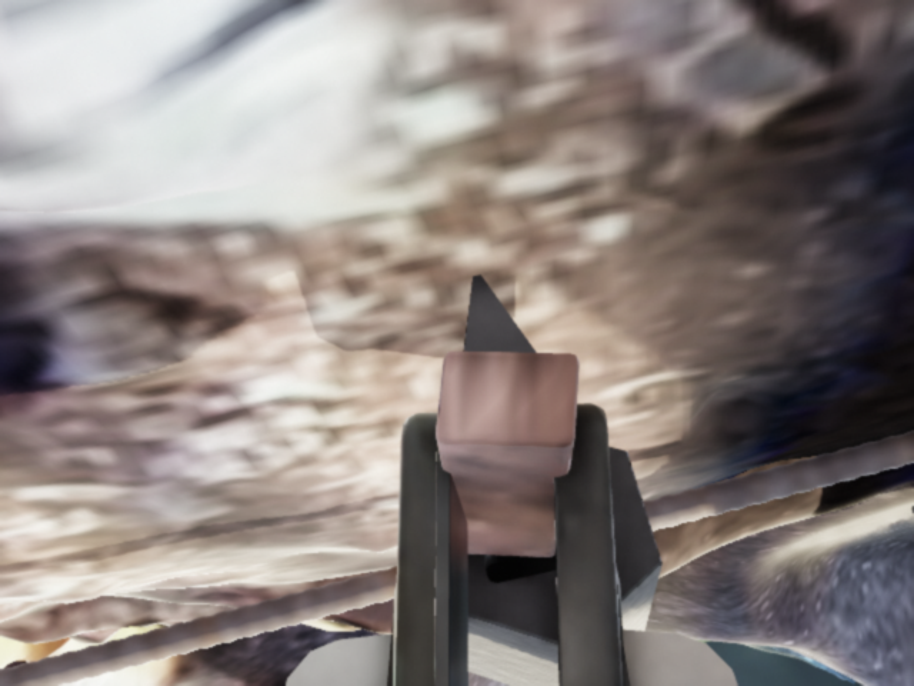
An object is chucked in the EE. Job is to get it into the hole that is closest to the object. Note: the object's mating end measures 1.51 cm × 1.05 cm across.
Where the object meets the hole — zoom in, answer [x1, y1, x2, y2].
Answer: [320, 270, 700, 650]
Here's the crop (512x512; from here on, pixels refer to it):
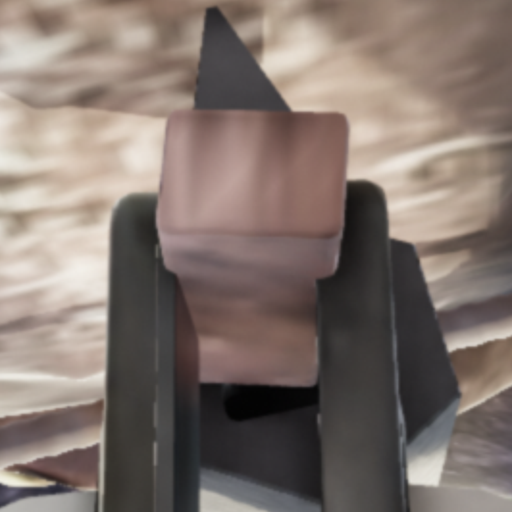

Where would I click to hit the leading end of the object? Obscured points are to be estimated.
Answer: (253, 342)

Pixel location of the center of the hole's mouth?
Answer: (297, 345)

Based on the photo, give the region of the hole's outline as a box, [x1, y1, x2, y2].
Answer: [202, 270, 396, 423]

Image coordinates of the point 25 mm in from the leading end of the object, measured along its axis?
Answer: (250, 276)

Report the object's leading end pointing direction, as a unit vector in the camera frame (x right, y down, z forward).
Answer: [0.06, 0.41, 0.91]

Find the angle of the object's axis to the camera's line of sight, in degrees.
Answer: 14

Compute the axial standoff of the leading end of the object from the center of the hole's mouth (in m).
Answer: 0.0026

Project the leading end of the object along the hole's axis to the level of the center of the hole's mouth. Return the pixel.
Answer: (254, 350)

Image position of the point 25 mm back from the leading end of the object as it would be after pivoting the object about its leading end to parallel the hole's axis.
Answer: (244, 244)

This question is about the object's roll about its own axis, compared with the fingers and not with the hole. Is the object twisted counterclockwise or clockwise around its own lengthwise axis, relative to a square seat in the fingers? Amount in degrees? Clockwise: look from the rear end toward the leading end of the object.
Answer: 4° clockwise

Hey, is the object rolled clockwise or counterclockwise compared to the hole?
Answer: clockwise

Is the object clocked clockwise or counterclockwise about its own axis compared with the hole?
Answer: clockwise

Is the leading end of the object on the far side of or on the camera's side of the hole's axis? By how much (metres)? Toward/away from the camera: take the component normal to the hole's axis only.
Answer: 0.0004 m to the camera's side

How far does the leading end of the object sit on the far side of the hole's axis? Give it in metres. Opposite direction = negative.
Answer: -0.0004

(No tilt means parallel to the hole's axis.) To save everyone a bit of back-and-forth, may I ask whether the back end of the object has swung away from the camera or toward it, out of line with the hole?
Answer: Toward

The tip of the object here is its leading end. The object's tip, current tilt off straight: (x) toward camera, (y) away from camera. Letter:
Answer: y

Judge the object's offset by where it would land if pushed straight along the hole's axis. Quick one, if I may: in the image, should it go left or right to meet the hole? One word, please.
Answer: right

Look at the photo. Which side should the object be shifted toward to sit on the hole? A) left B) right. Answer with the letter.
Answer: B

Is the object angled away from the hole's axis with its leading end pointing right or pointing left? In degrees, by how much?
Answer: 1° left
